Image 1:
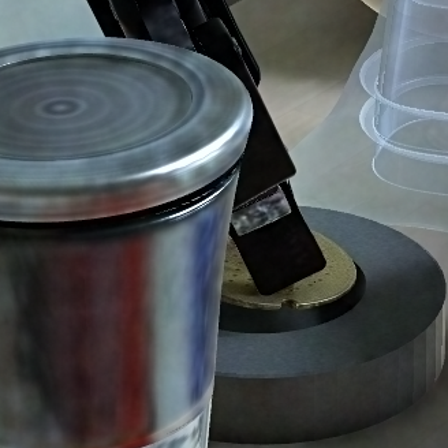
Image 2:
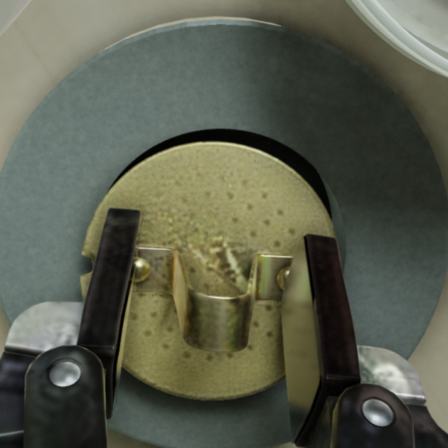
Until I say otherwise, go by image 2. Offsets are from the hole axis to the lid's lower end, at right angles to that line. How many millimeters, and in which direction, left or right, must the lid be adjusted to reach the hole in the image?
2 mm, right
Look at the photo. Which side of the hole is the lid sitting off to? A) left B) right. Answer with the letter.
A
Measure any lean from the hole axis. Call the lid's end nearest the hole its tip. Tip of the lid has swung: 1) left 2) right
1
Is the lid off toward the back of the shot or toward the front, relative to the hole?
Toward the back
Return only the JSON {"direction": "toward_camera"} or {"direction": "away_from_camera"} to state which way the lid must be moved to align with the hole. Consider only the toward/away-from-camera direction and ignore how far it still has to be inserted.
{"direction": "toward_camera"}
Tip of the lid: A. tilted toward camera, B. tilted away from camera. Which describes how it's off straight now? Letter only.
B
